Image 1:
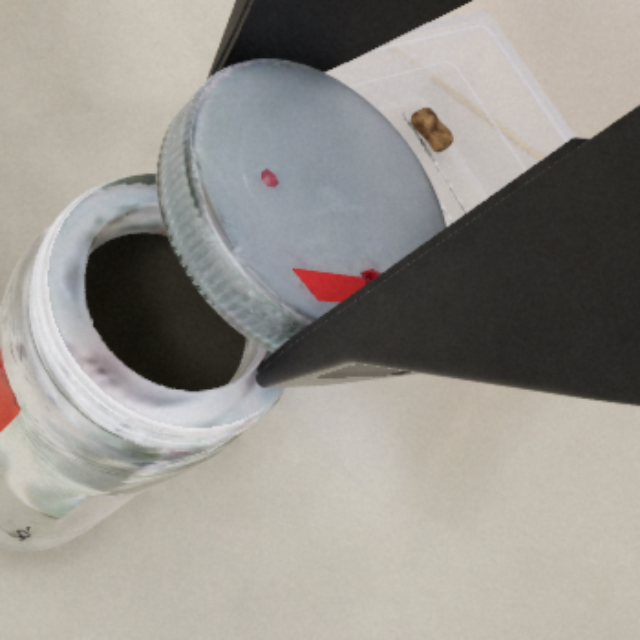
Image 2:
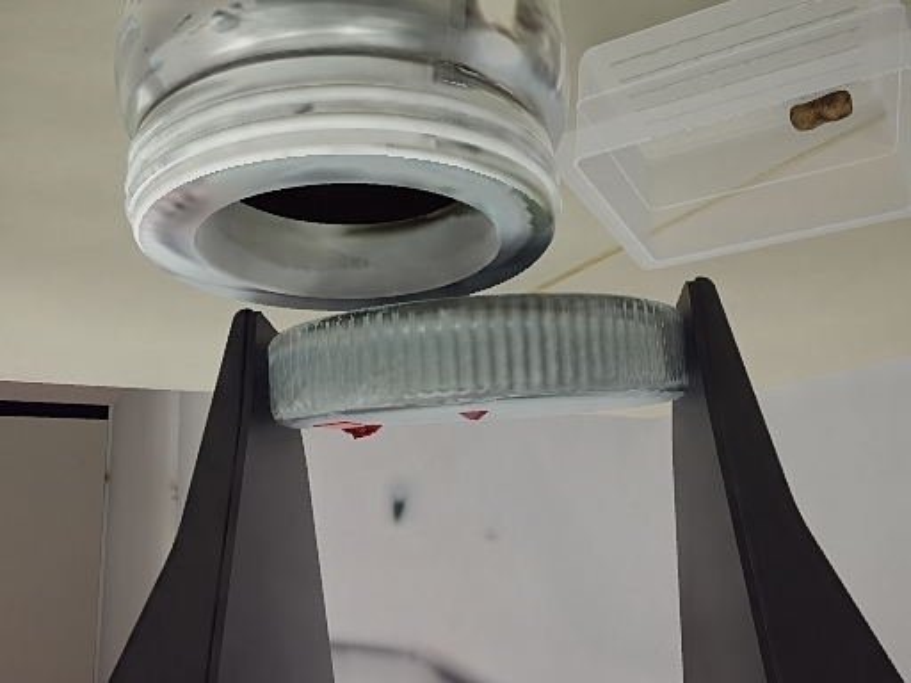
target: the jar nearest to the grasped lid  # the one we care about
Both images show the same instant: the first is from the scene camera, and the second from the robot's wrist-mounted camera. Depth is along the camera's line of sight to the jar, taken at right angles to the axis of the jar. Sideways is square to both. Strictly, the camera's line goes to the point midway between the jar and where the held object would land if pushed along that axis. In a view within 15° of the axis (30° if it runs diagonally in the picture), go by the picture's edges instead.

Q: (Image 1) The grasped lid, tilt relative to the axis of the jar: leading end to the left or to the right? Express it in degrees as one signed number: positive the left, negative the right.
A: 5
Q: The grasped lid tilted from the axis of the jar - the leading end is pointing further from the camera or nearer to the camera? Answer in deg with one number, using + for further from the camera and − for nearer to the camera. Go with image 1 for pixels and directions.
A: -6
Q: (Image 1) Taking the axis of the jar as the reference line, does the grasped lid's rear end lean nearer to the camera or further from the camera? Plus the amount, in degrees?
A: 6° further
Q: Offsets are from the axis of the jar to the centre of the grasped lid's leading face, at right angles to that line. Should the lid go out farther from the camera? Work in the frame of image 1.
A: No
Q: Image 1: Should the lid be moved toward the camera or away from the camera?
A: toward the camera
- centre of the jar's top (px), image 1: [182, 293]
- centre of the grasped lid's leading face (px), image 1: [291, 221]
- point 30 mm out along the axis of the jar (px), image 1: [270, 199]
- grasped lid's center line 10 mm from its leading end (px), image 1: [328, 192]
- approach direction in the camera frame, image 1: [-0.36, 0.42, 0.83]
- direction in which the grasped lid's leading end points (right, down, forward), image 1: [-0.47, 0.41, 0.78]
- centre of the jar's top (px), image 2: [351, 251]
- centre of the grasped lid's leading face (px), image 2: [474, 333]
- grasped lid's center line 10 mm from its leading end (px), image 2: [480, 409]
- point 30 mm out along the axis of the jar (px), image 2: [357, 531]
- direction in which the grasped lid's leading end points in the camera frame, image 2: [-0.07, -0.99, 0.14]
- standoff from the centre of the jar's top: 4.9 mm
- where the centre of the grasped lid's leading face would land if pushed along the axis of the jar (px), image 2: [472, 297]
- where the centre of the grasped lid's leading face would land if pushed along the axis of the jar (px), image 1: [277, 234]
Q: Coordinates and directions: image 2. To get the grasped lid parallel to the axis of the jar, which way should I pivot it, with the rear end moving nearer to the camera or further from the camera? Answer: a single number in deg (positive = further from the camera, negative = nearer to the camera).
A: -7
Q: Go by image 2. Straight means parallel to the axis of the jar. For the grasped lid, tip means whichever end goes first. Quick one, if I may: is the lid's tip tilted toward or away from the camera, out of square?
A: Toward
